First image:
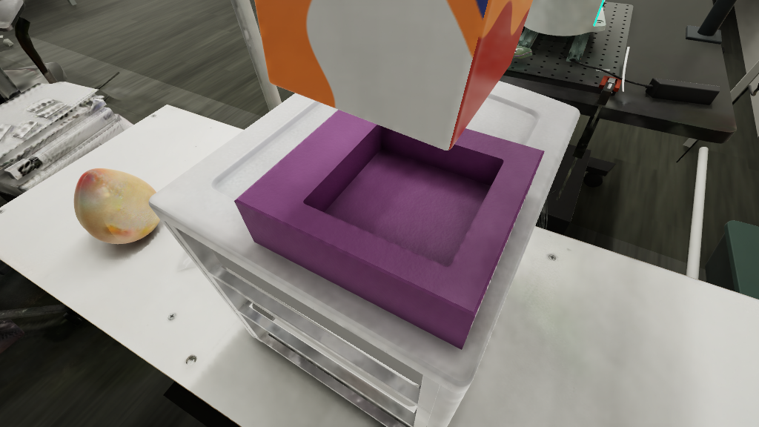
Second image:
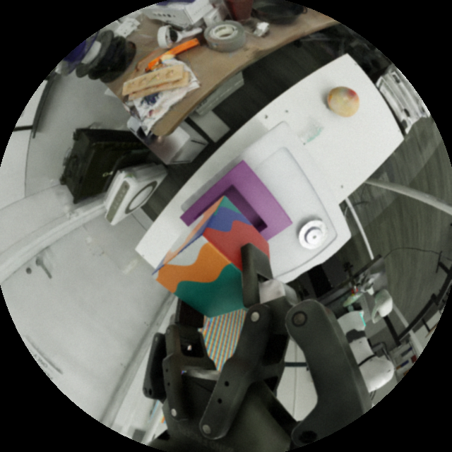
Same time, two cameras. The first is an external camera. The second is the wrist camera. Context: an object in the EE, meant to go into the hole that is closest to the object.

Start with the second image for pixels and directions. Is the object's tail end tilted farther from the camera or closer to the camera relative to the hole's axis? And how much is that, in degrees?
5 degrees farther
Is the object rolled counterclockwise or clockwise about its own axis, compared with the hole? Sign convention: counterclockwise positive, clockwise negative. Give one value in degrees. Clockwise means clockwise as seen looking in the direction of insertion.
1
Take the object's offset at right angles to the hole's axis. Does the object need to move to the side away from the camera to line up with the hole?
Yes
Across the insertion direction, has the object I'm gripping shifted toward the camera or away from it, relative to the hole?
It has shifted toward the camera.
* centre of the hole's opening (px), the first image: (407, 180)
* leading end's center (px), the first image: (398, 74)
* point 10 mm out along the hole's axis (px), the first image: (408, 161)
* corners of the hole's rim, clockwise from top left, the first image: (380, 121), (504, 159), (448, 267), (301, 202)
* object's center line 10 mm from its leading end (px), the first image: (402, 42)
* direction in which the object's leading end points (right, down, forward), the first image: [-0.06, 0.66, 0.75]
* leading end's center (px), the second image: (223, 238)
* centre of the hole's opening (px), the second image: (229, 222)
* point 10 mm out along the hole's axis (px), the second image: (228, 225)
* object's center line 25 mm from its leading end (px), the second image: (217, 256)
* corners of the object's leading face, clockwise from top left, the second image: (181, 232), (224, 194), (269, 243), (223, 270)
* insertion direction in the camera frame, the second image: [0.15, -0.41, 0.90]
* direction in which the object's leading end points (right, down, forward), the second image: [0.17, -0.49, 0.86]
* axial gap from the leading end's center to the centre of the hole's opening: 46.3 mm
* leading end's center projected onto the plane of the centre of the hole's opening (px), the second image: (230, 218)
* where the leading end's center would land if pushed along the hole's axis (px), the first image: (397, 181)
